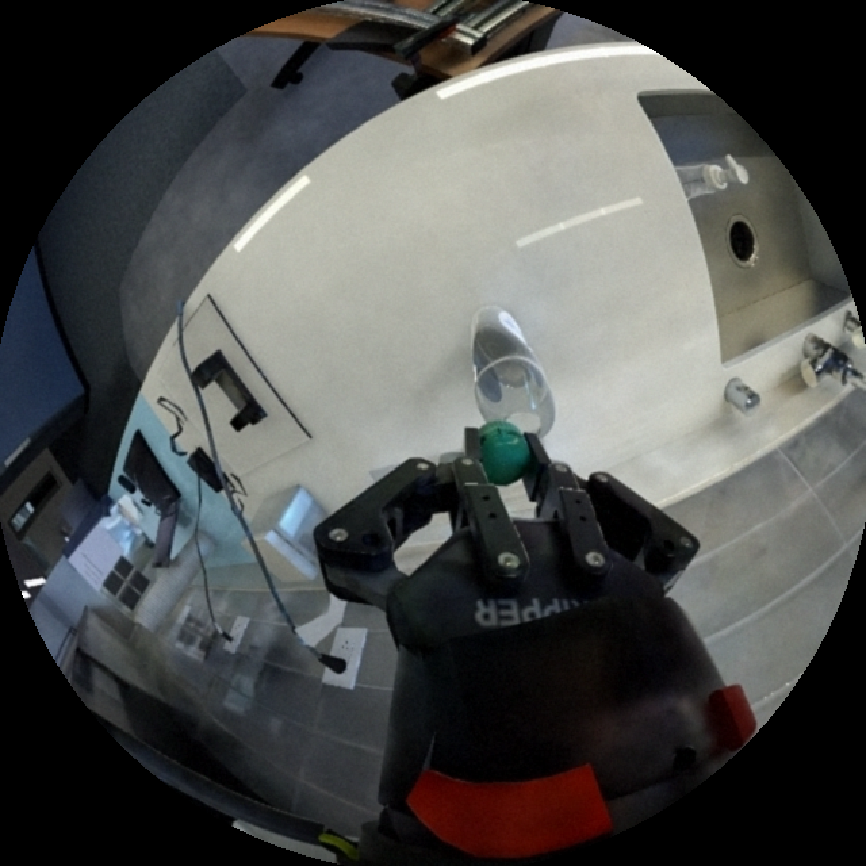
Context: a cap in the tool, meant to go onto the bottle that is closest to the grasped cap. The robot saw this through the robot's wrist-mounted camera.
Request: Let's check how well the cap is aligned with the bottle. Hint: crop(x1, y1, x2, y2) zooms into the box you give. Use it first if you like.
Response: crop(430, 340, 600, 510)
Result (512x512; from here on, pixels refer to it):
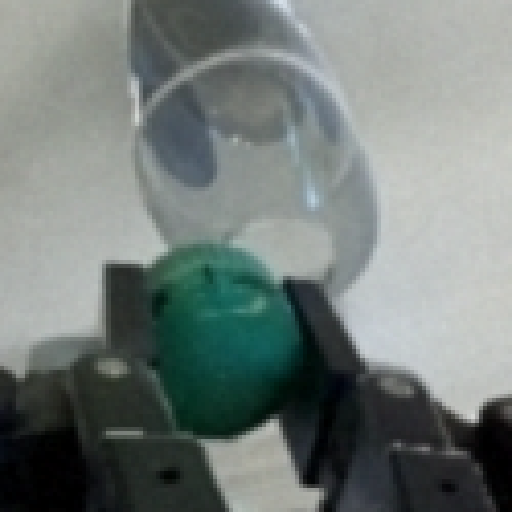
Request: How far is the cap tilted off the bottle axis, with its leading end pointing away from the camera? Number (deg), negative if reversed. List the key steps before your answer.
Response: Leading end at (204, 316)
20 mm back along its center line: (221, 365)
If it were straight, that would be at (210, 387)
The difference has a component of 17.7 px toward the camera
At about 4.61 px/mm, that's 17.7 / 4.61 = 3.8 mm
Its tail end leans asin(3.8 / 20) = 11° that way, so its leading end points away from the camera
Answer: 11
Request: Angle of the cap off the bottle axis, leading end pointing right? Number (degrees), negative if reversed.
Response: -7
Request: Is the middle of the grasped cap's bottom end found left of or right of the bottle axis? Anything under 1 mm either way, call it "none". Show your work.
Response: Leading end at (204, 316), bottle at (275, 256)
Gap along the axis ≈ 20.2 mm
Pushed straight on, it lands at (199, 258)
Its miss has a component of 75.8 px left
Scale that way ≈ 4.92 px/mm
Offset = 75.8 / 4.92 = 15.4 mm
Answer: left
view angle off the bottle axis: 33 degrees
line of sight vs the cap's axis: 25 degrees
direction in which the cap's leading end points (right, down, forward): [0.06, -0.37, 0.93]
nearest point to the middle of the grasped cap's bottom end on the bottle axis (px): (288, 315)
